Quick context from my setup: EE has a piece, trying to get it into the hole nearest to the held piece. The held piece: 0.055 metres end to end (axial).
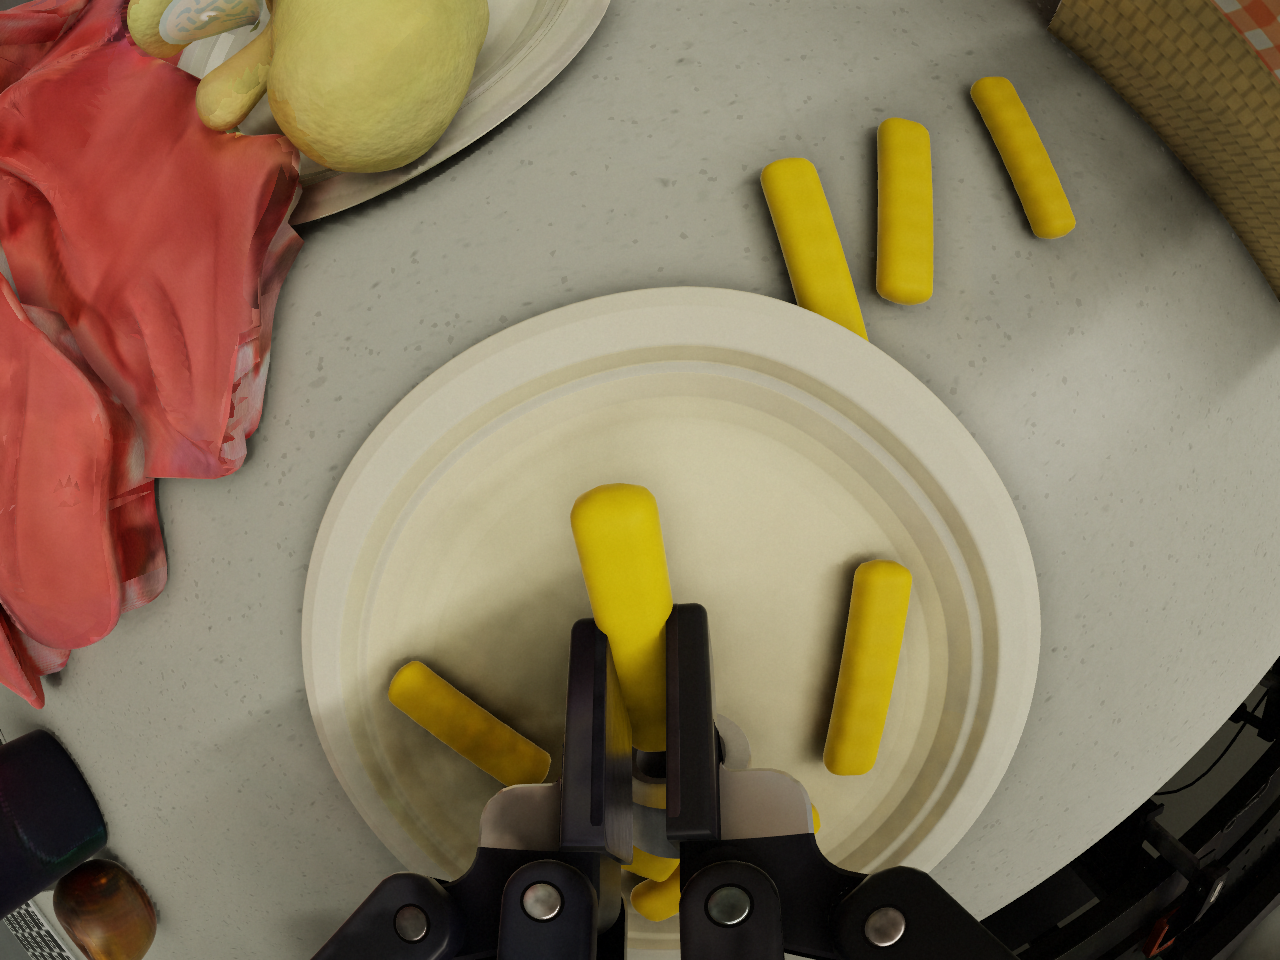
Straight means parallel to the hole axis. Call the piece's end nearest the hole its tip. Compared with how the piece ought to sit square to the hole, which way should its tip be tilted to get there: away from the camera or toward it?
Toward it

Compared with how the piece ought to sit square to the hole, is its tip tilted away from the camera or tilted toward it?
Away from the camera

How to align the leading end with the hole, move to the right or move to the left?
Right
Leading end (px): (661, 739)
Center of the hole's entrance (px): (676, 754)
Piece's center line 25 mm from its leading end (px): (641, 648)
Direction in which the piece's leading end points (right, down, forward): [0.15, 0.89, 0.42]
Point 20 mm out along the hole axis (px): (664, 677)

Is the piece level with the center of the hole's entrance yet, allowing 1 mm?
No
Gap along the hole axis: 5.1 mm
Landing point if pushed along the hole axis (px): (664, 757)
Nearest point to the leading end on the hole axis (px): (673, 736)
